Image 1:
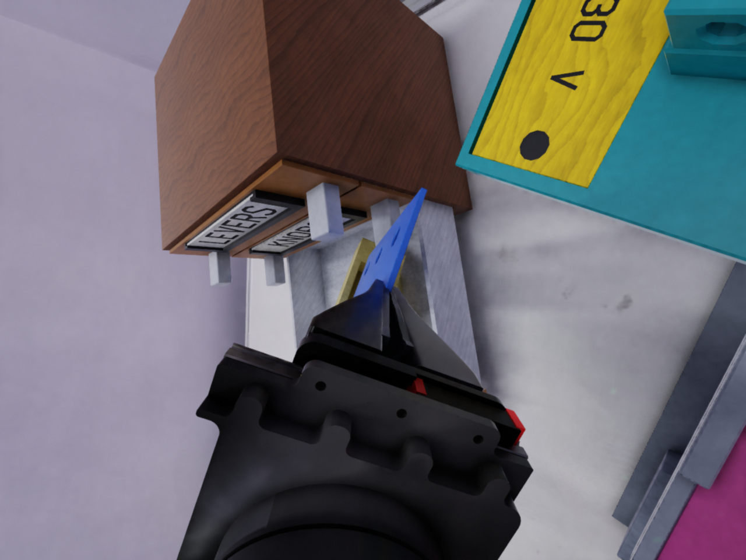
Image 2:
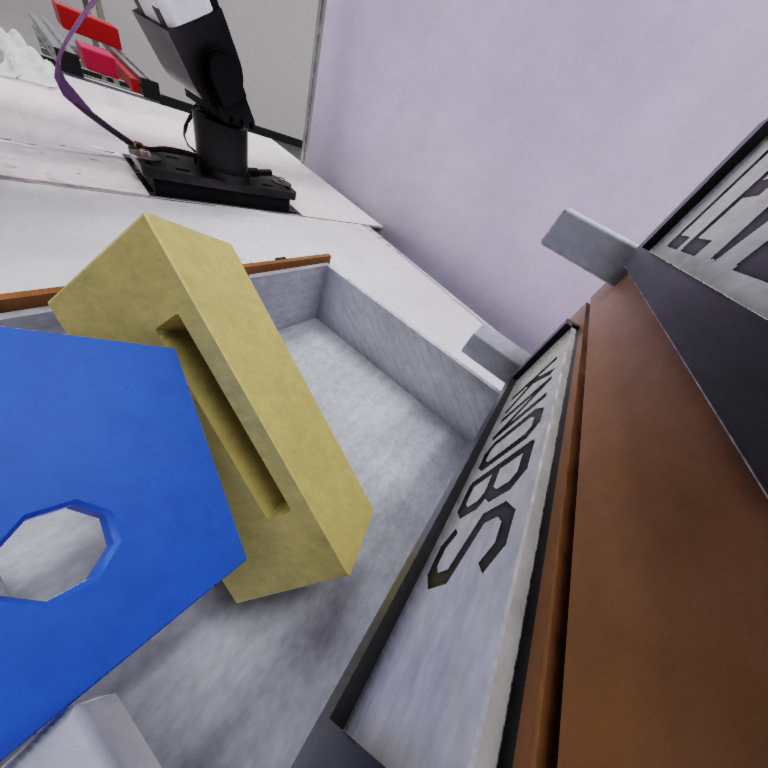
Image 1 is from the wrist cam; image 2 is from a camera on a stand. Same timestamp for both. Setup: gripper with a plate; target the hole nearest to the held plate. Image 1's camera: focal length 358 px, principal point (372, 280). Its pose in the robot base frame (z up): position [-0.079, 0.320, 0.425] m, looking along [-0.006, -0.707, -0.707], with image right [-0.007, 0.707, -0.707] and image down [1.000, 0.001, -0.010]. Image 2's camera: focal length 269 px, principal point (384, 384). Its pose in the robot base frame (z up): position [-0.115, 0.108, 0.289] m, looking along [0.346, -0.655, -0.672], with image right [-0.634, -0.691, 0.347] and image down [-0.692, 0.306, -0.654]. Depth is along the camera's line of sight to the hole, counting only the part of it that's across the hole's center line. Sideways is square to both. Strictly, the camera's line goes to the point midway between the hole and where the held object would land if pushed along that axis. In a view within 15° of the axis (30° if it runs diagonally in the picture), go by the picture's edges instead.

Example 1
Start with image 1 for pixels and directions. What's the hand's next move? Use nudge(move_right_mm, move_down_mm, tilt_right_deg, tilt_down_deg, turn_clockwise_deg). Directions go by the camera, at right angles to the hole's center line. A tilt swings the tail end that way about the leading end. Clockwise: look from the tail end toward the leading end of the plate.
nudge(-1.6, 3.7, 5, -12, 0)
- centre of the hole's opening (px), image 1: (355, 291)
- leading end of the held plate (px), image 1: (359, 284)
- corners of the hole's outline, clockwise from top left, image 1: (361, 261), (370, 264), (349, 325), (339, 321)
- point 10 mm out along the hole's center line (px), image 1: (358, 287)
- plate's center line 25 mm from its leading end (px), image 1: (364, 279)
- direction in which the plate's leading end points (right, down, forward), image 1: [-0.19, 0.16, 0.97]
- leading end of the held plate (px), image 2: (205, 450)
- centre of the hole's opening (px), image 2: (225, 422)
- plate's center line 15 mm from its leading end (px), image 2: (131, 469)
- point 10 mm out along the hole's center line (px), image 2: (191, 438)
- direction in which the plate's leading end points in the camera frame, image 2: [0.27, 0.00, 0.96]
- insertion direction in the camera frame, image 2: [0.20, -0.22, 0.95]
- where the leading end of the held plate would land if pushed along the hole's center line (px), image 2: (231, 436)
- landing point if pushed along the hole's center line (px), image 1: (357, 287)
